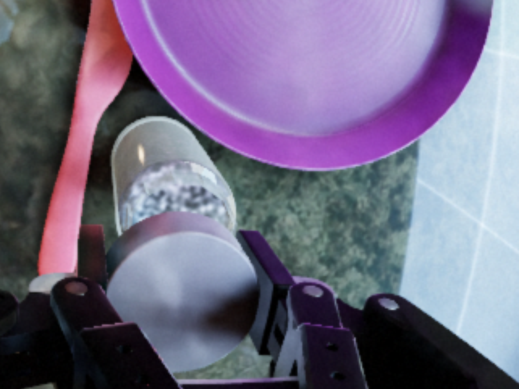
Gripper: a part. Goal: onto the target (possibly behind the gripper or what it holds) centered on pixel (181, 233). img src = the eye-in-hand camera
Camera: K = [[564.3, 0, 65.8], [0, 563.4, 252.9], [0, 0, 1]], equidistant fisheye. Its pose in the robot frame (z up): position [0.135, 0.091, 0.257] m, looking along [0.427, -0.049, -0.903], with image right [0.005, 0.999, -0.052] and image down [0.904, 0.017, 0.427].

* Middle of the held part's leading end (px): (174, 281)
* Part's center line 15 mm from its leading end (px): (182, 307)
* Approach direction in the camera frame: [0.05, -0.43, 0.90]
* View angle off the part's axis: 29 degrees
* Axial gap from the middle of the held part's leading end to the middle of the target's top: 26 mm
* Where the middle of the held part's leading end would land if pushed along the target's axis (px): (164, 243)
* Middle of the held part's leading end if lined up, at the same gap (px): (194, 270)

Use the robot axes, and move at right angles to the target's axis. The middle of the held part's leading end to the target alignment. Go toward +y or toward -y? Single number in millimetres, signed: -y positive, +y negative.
-5

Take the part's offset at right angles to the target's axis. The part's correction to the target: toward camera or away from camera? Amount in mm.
Toward camera, 2 mm.

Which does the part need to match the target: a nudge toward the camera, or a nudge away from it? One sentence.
It needs a nudge toward the camera.

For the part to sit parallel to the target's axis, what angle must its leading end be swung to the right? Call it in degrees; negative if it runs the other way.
2

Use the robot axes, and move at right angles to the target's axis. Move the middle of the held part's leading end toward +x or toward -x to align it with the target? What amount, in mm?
-x, 4 mm

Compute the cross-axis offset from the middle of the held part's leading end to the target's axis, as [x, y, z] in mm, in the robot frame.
[-3.7, 5.4, 0.0]

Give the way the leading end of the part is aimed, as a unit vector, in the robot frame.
[0.01, -0.03, -1.00]

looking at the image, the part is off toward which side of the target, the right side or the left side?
the left side

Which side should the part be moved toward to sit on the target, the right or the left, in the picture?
right

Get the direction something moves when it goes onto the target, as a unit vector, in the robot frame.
[0.00, 0.00, -1.00]
